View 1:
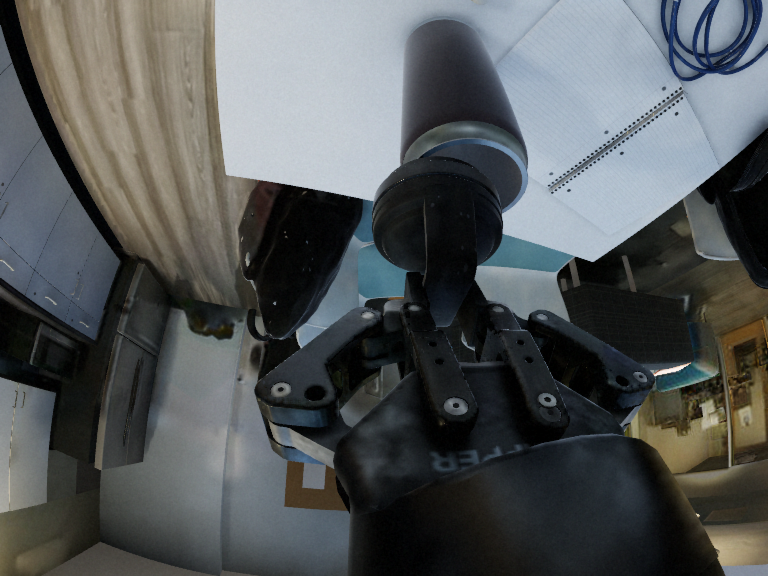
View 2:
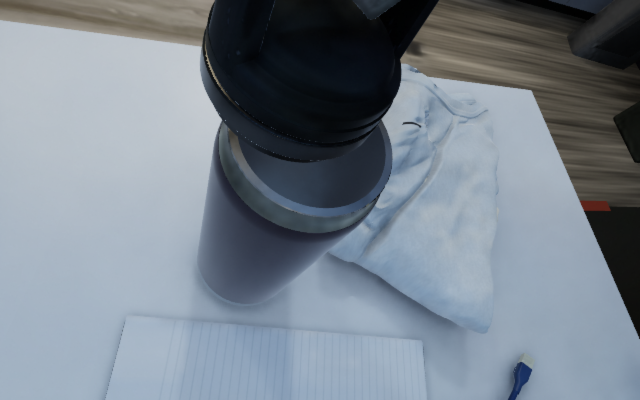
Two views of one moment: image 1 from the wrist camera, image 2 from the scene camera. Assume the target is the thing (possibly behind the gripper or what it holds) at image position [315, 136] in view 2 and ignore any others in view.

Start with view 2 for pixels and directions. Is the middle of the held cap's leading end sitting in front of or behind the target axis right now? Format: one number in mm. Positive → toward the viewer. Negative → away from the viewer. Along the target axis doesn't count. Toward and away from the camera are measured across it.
-8.8

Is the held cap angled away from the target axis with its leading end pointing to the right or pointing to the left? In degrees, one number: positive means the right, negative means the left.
-2

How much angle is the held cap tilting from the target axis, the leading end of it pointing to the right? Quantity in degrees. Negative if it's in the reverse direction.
-2

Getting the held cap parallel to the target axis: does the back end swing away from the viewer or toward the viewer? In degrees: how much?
toward, 3 degrees

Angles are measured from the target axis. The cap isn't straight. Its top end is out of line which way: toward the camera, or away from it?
away
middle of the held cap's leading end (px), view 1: (436, 199)
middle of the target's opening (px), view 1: (467, 186)
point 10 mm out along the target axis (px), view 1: (469, 198)
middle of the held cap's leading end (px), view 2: (289, 93)
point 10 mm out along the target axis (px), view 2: (323, 123)
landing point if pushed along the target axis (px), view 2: (285, 103)
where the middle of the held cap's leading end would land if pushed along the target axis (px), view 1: (435, 191)
